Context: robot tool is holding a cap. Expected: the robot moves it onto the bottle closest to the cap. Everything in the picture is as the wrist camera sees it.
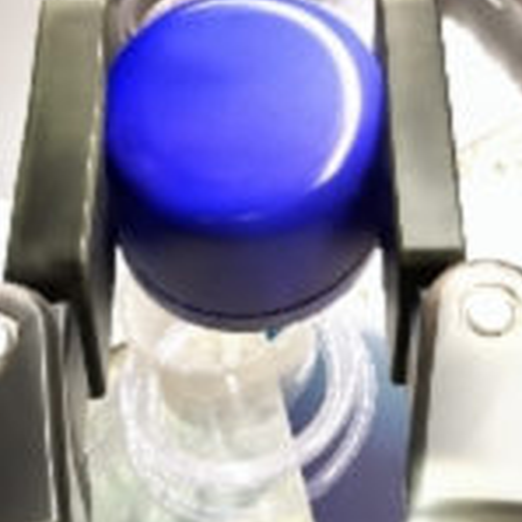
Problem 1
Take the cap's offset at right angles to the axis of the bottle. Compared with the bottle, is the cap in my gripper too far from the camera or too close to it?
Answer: It's too close to the camera.
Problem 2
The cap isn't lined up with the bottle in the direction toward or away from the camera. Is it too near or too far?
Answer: Too near
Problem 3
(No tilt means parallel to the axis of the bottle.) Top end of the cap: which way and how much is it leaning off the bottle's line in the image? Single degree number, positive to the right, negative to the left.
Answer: 3.2°
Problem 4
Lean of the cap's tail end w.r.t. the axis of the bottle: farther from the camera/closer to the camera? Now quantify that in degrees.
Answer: closer, 9.9°
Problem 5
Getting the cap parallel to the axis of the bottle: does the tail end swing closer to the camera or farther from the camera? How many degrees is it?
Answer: farther, 9.9°
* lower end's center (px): [253, 205]
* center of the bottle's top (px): [217, 289]
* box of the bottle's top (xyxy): [117, 208, 316, 378]
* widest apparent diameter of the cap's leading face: 274 px
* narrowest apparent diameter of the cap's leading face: 240 px
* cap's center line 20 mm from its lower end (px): [243, 110]
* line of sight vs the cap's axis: 28.8°
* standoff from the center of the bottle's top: 24.3 mm
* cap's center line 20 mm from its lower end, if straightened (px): [225, 88]
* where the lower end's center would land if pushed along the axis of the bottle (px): [282, 324]
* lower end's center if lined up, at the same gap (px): [183, 169]
